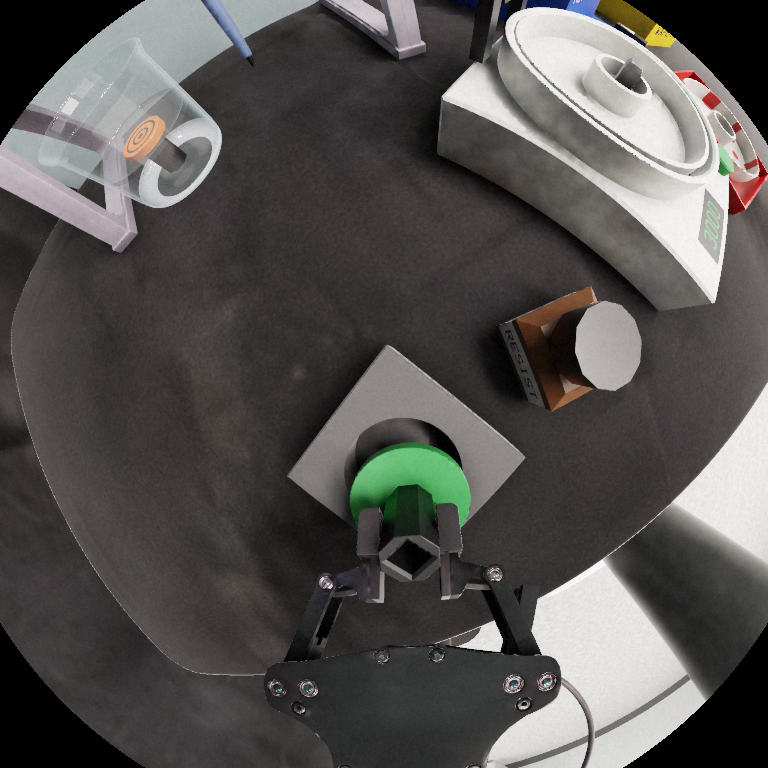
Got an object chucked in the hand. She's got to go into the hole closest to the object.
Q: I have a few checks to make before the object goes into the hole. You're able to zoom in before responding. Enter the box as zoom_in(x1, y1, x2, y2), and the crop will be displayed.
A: zoom_in(250, 320, 510, 580)
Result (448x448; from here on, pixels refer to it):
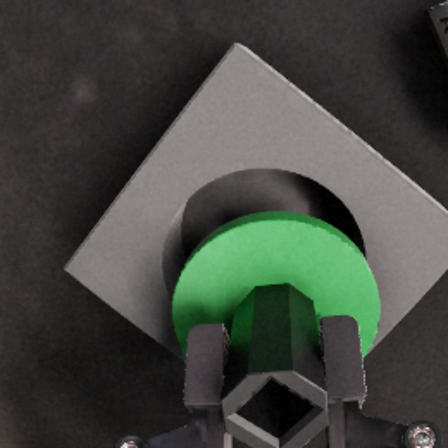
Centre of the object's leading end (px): (275, 305)
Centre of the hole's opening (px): (263, 268)
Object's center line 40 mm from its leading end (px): (275, 390)
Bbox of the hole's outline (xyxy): [162, 168, 365, 355]
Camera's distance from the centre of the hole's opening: 14.8 cm
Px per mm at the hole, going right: 3.7
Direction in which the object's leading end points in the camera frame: [0.08, -0.10, 0.99]
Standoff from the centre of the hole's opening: 4 mm
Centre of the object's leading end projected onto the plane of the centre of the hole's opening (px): (276, 298)

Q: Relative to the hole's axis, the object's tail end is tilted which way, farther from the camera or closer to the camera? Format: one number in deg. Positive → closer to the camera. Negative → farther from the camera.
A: -1

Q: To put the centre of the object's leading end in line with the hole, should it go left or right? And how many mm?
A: Left, 4 mm

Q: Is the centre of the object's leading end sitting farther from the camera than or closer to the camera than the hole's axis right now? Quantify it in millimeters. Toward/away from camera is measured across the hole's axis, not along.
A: Farther, 9 mm

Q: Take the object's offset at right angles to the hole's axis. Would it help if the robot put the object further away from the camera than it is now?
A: No
